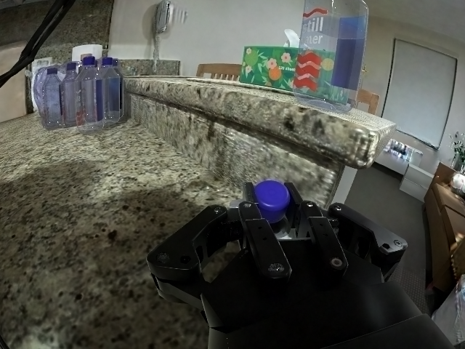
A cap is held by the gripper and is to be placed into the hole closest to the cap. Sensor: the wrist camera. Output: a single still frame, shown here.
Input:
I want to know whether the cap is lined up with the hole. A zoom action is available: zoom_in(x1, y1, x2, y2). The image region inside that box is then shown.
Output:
zoom_in(220, 150, 320, 250)
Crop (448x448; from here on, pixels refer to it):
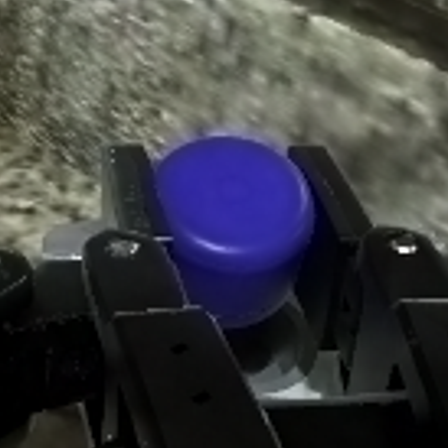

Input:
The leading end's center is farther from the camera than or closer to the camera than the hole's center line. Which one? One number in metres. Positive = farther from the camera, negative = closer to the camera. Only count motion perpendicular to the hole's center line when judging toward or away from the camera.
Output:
-0.0035

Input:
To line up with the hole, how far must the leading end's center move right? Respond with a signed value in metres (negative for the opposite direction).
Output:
0.0056

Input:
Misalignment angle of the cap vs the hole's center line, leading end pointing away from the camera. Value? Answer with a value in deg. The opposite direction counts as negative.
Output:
19

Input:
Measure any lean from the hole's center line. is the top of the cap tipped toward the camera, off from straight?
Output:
yes

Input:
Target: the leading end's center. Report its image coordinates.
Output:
[216, 261]

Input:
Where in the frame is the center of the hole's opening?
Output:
[228, 331]

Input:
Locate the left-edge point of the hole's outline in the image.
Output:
[153, 311]

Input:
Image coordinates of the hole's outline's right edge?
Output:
[302, 350]

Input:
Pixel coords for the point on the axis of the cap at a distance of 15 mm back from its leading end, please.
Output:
[229, 211]

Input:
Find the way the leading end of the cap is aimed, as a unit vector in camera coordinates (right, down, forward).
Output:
[0.00, 0.70, 0.71]

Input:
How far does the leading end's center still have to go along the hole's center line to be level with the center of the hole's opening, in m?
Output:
0.0178 m

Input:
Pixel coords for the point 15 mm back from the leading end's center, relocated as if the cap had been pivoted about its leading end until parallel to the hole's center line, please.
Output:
[234, 193]

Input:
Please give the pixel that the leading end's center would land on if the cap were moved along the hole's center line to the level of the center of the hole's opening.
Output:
[197, 334]
